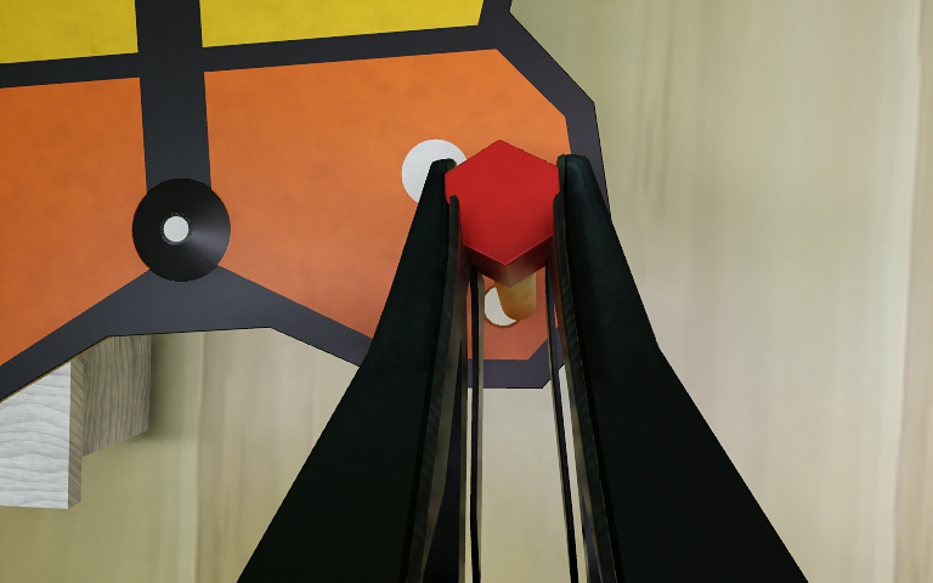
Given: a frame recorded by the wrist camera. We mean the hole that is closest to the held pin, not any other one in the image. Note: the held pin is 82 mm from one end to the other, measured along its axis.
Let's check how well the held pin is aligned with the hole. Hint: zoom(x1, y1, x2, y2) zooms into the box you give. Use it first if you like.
zoom(460, 250, 590, 380)
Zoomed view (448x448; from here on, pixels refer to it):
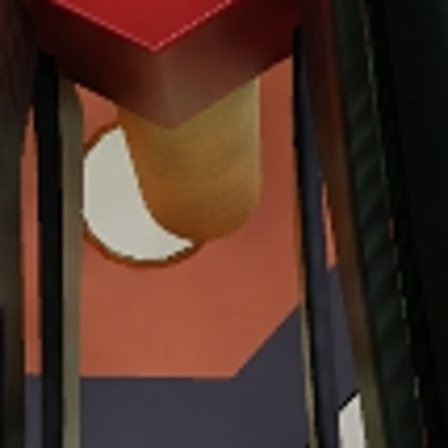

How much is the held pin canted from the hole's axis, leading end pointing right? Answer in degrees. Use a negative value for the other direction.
+2

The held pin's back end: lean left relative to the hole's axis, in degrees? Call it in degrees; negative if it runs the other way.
+2

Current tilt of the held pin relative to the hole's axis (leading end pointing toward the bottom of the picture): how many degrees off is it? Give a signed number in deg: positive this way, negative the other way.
+11

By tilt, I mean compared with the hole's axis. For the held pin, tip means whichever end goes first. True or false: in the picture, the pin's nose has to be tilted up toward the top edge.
True

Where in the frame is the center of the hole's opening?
x=146, y=191

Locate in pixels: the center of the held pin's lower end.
x=201, y=186

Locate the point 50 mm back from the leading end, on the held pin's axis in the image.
x=174, y=19

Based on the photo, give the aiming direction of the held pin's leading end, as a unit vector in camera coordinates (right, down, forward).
[0.09, 0.18, 0.98]

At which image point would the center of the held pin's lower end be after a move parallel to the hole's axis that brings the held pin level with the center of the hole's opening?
x=201, y=184

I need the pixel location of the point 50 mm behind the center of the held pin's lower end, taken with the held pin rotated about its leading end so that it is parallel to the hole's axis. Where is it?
x=203, y=216
